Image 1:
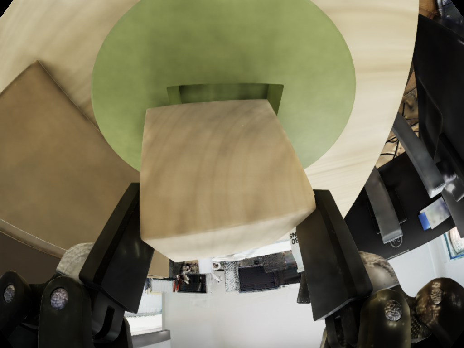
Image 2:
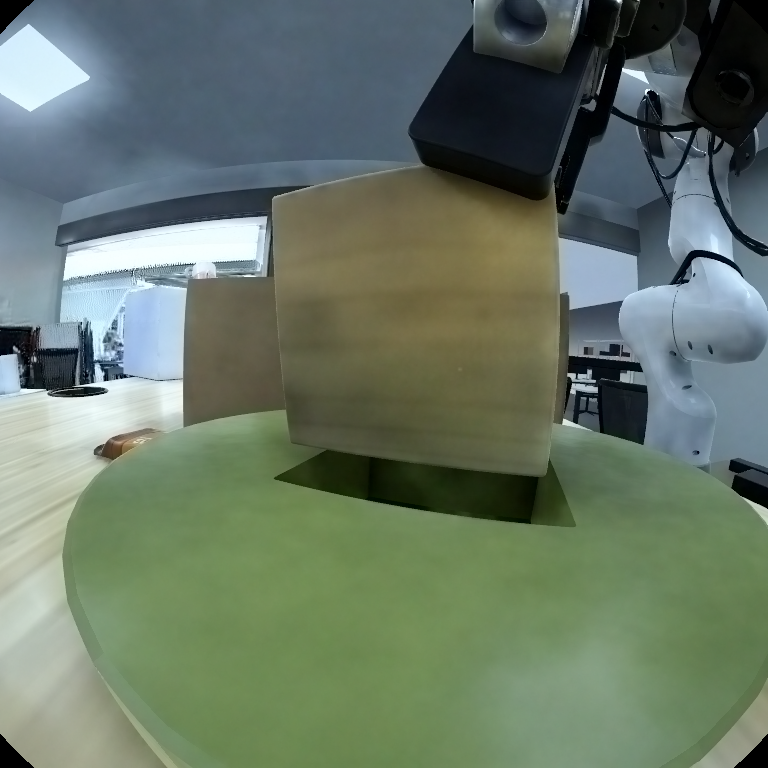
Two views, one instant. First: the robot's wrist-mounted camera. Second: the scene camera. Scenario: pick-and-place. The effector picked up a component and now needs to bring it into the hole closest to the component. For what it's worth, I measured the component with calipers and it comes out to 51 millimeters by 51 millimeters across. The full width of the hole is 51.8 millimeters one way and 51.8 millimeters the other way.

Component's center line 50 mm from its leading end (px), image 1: (229, 242)
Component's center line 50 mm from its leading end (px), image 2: (433, 206)
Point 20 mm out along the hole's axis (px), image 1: (227, 156)
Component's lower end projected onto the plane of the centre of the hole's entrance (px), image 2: (435, 449)
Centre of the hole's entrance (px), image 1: (225, 126)
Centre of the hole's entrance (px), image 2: (440, 461)
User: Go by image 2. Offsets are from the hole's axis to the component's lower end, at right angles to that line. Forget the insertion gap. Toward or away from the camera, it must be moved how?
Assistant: Toward the camera
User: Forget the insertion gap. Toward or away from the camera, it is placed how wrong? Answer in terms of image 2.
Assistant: Too far away from the camera
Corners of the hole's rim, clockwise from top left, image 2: (271, 478), (371, 425), (543, 444), (577, 527)
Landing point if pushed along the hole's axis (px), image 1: (208, 131)
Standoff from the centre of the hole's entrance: 8 mm
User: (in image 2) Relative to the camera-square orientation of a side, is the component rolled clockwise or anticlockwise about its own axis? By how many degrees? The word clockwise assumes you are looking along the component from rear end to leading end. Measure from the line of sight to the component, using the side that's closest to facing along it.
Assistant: Clockwise, 15 degrees
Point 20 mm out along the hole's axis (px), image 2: (447, 371)
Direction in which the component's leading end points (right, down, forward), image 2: [0.04, 0.97, 0.24]
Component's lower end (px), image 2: (438, 418)
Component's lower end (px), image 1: (208, 142)
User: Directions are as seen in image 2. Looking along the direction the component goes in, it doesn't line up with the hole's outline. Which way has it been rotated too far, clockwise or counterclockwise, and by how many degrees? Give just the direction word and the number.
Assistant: clockwise 4
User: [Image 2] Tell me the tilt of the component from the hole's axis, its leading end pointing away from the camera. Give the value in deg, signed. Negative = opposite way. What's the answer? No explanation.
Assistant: 9
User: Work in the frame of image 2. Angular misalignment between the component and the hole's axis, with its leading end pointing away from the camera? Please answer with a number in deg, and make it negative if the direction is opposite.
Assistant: 9
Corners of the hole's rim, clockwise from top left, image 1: (166, 86), (284, 84), (266, 156), (184, 159)
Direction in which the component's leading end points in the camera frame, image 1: [-0.22, -0.84, 0.50]
